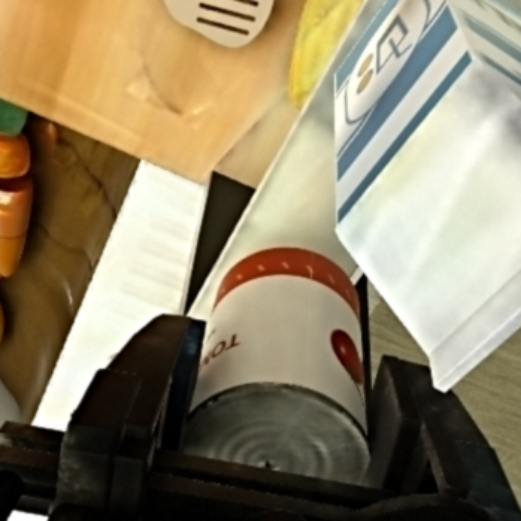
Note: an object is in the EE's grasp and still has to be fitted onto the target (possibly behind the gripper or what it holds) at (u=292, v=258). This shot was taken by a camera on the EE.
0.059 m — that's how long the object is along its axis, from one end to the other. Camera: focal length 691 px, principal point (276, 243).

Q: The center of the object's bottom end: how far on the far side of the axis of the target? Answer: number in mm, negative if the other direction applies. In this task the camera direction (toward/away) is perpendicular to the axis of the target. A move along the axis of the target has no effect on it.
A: 0.0
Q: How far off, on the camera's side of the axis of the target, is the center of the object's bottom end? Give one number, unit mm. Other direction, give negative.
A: 0.0
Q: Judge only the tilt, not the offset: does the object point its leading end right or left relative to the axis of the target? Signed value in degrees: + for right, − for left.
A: 0
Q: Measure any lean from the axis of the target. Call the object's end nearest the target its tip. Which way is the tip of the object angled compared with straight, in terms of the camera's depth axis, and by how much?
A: Away from the camera, 7°
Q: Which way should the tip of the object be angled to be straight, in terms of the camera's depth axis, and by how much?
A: Toward the camera, 7°
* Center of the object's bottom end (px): (286, 309)
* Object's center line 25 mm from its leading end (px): (282, 364)
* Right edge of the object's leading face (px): (358, 315)
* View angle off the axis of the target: 38°
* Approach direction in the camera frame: [0.07, -0.59, 0.80]
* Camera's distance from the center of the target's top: 21.9 cm
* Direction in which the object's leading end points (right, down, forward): [0.06, -0.49, 0.87]
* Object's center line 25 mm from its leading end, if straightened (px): (281, 373)
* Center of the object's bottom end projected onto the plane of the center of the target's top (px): (291, 258)
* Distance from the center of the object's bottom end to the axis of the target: 0.4 mm
